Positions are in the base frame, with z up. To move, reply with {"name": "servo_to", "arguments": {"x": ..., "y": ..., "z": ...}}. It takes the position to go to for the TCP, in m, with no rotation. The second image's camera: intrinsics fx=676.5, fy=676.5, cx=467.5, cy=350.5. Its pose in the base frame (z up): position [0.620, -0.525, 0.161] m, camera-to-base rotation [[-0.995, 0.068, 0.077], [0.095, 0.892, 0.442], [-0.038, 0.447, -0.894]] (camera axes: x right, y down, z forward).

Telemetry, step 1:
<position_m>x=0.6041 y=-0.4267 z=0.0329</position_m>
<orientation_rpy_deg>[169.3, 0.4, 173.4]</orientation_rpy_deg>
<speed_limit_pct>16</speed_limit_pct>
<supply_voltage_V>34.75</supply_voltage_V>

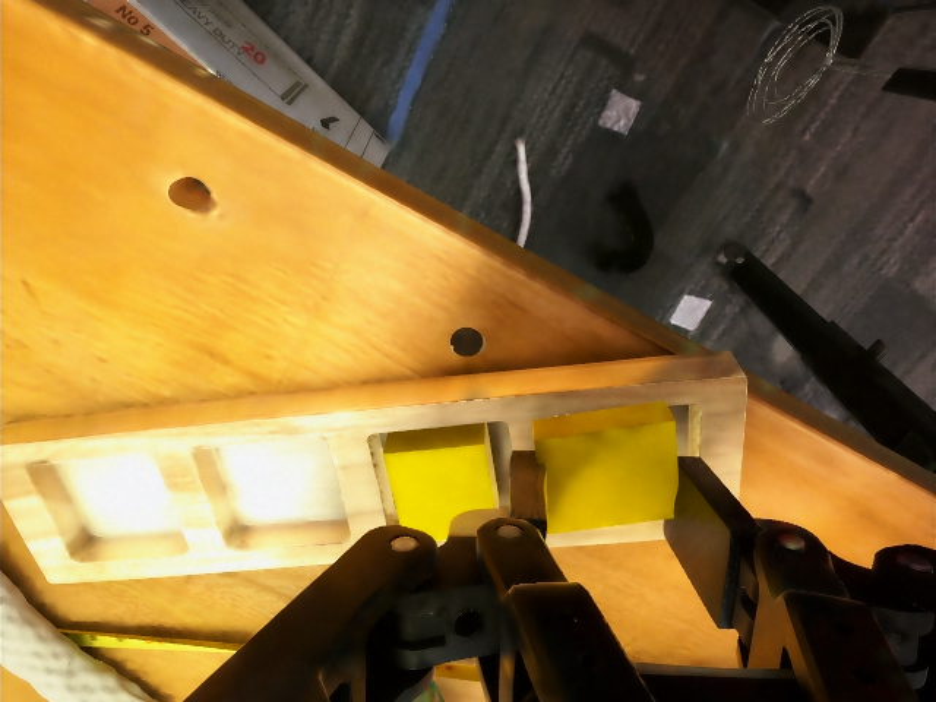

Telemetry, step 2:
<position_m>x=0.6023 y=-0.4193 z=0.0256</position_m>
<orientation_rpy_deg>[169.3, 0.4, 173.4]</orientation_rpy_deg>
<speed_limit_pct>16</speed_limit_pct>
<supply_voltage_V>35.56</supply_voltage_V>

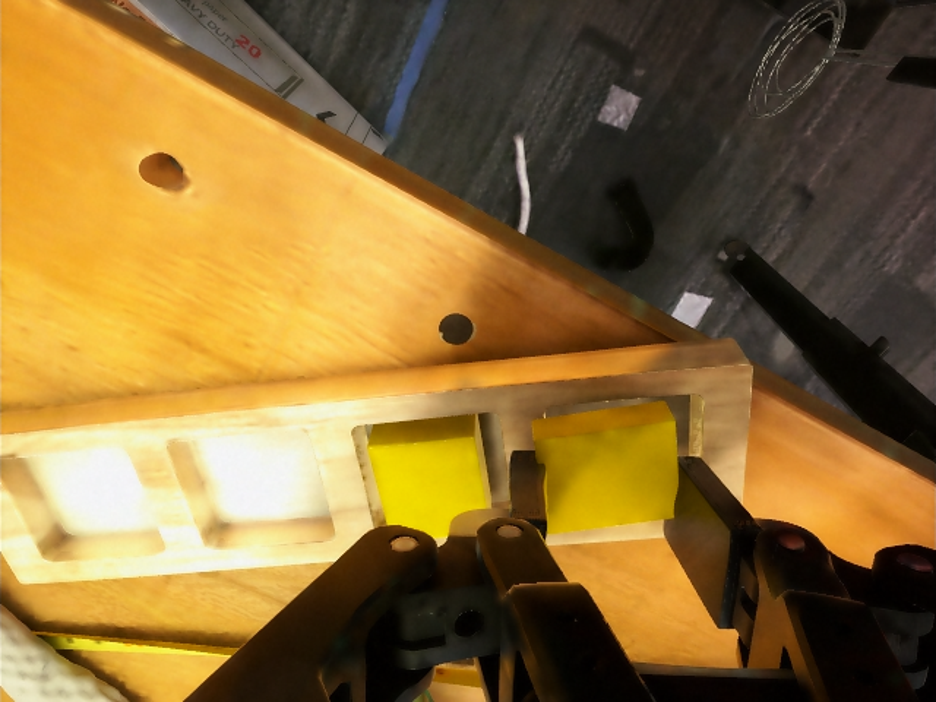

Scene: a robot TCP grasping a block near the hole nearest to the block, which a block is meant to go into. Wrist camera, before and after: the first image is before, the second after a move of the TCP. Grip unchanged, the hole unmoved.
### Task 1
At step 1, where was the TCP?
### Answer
x=0.6041 y=-0.4267 z=0.0329

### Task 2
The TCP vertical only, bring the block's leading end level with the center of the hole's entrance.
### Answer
{"name": "servo_to", "arguments": {"x": 0.6023, "y": -0.4193, "z": 0.0160}}

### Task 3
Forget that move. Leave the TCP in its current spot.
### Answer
{"name": "servo_to", "arguments": {"x": 0.6023, "y": -0.4193, "z": 0.0256}}
